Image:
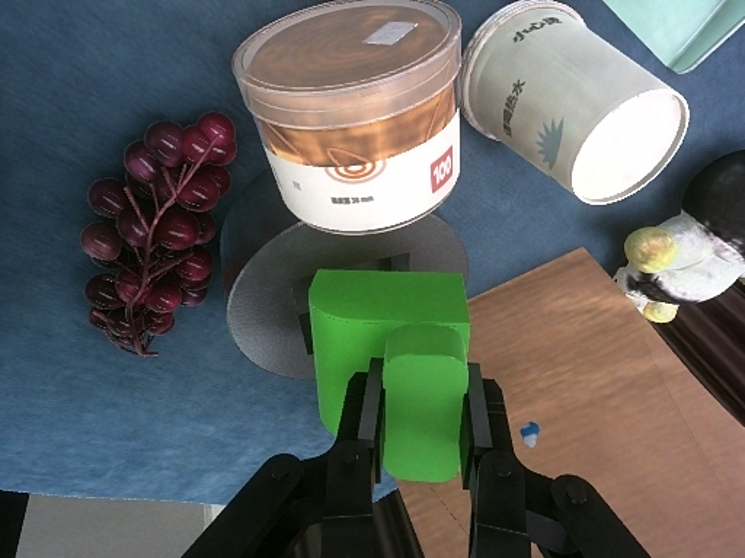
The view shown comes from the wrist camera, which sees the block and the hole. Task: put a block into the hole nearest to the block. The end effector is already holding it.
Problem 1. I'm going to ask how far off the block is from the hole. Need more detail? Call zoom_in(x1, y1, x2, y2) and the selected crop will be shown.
zoom_in(190, 80, 540, 430)
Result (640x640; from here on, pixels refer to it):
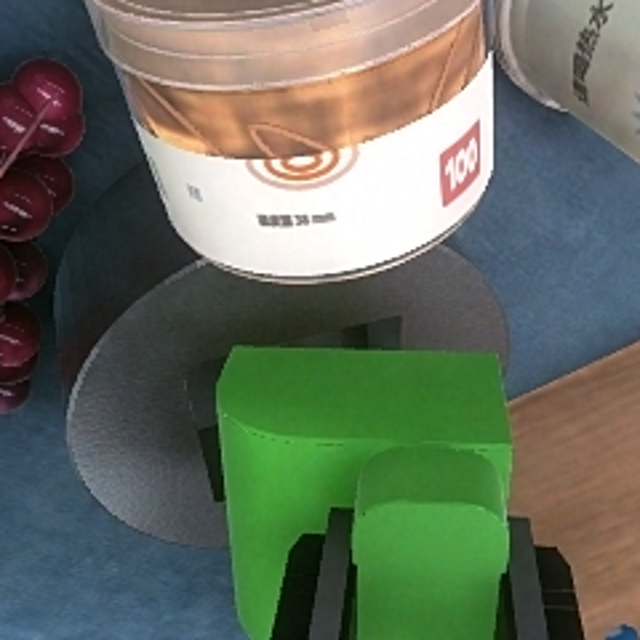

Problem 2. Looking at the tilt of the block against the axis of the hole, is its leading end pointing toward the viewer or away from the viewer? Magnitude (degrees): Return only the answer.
Away, 22.6°

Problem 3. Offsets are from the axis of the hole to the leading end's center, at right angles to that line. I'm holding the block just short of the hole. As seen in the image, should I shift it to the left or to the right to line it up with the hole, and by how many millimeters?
To the left, 11 mm

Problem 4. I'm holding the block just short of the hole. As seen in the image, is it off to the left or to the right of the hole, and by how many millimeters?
To the right, 11 mm

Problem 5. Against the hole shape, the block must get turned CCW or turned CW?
CCW

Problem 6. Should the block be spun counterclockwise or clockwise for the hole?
Counterclockwise

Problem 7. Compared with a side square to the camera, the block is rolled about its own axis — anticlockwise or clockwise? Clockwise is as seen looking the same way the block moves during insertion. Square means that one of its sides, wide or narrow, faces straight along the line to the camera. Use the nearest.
Anticlockwise

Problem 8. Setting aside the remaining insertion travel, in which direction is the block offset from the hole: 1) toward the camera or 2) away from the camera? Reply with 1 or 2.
1

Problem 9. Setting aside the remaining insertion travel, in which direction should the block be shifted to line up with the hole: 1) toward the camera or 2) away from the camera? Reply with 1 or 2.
2

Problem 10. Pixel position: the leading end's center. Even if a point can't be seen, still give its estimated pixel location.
[364, 459]

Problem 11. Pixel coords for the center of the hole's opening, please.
[301, 415]

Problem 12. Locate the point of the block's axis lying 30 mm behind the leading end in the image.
[354, 537]

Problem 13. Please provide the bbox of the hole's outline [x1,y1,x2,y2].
[180, 314, 401, 503]

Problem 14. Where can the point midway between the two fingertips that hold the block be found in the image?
[426, 568]

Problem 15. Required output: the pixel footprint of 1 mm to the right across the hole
3.3

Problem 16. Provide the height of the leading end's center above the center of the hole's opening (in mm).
40 mm

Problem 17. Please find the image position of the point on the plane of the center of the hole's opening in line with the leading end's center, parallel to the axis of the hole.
[319, 351]

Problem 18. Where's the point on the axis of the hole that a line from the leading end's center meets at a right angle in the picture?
[341, 523]
